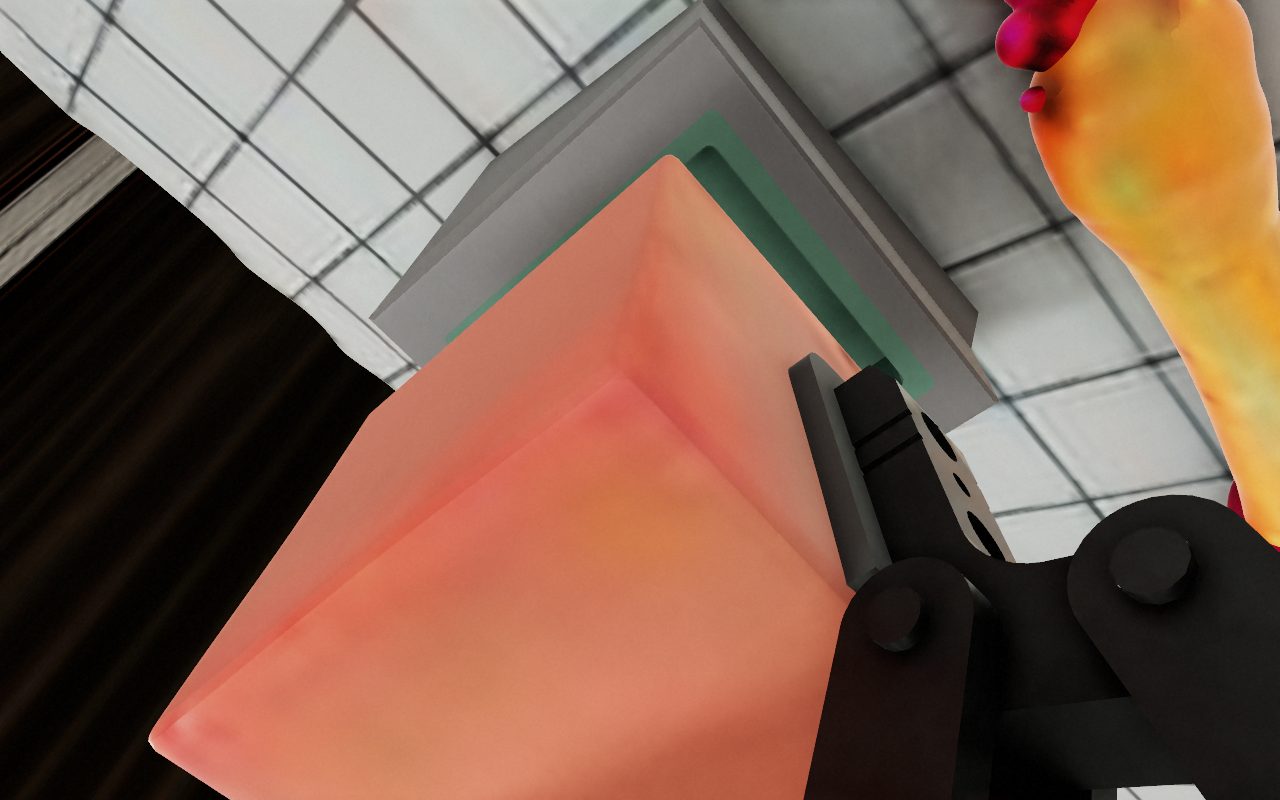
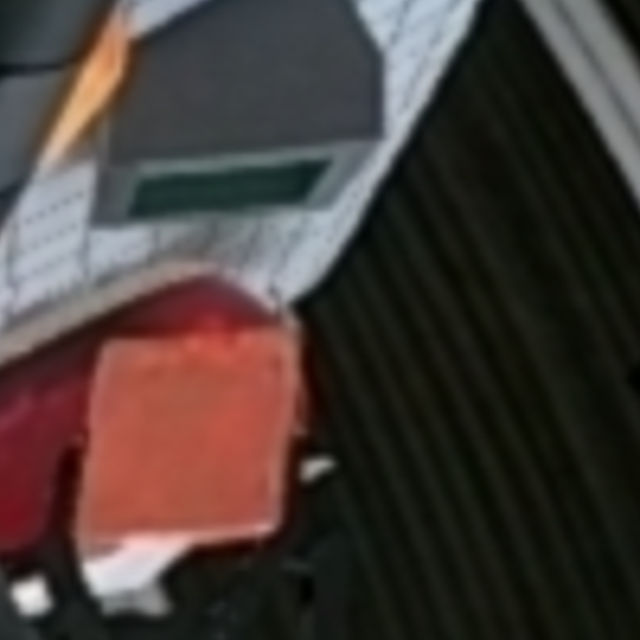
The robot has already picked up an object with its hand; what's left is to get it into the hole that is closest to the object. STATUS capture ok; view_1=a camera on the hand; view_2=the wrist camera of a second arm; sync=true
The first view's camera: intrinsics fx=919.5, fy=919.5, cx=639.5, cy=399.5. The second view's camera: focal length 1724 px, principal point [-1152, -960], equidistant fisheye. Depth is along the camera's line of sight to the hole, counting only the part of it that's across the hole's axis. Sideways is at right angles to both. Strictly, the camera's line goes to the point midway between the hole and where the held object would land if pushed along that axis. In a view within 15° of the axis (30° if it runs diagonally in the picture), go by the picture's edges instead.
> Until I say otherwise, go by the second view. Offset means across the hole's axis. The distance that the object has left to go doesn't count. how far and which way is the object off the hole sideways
6.3 mm left
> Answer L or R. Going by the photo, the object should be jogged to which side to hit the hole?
R
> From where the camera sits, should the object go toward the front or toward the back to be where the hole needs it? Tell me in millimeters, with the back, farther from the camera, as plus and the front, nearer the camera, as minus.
-12.3 mm
